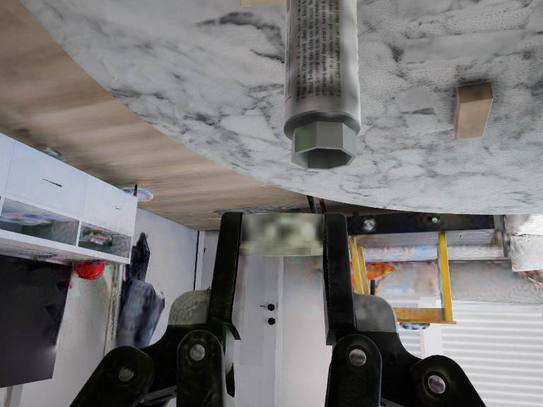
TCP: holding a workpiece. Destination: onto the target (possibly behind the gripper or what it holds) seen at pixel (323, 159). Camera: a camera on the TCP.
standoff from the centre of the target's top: 2.30 cm
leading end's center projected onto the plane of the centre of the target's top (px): (283, 151)
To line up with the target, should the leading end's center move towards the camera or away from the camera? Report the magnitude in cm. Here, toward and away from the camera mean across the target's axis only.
away, 0.73 cm
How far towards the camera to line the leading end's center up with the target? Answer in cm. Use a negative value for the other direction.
-0.73
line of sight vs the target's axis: 68 deg
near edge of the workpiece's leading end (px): (280, 212)
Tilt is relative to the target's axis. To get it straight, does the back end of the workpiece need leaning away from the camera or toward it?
Toward the camera
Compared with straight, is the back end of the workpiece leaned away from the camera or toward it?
Away from the camera
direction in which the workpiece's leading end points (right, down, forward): [0.00, -1.00, 0.09]
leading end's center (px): (282, 215)
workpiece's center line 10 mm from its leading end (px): (282, 245)
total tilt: 10 deg
